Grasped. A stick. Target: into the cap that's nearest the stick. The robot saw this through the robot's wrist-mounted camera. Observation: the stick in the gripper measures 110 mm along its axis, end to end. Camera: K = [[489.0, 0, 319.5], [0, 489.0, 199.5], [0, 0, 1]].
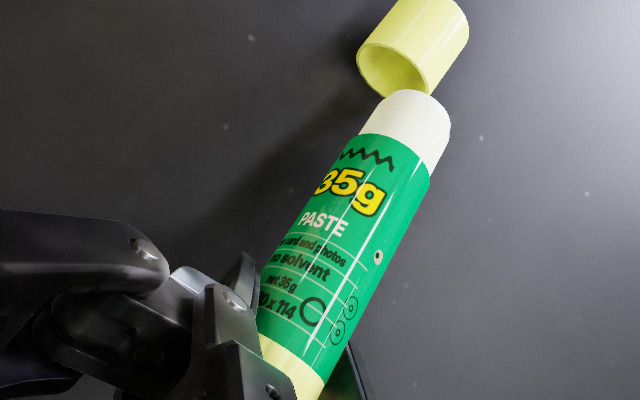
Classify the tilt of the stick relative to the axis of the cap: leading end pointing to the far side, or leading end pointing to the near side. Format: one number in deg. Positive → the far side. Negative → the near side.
13

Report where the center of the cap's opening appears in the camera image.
(391, 76)

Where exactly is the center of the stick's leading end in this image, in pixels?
(416, 117)

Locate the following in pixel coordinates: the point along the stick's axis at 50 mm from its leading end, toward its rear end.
(351, 226)

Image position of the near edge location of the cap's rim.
(403, 56)

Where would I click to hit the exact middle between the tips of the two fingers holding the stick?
(277, 327)

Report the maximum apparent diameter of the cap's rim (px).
78 px

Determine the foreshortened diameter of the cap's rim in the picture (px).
43 px

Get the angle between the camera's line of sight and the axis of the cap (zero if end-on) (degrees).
57°

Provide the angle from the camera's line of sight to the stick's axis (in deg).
47°

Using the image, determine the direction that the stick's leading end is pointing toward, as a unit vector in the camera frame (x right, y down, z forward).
[0.48, -0.73, 0.48]

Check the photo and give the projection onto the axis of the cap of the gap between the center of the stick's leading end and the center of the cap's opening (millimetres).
8.6 mm

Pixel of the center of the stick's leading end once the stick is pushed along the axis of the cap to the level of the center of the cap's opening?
(429, 99)

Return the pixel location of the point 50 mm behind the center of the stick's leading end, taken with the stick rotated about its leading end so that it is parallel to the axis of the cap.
(335, 230)
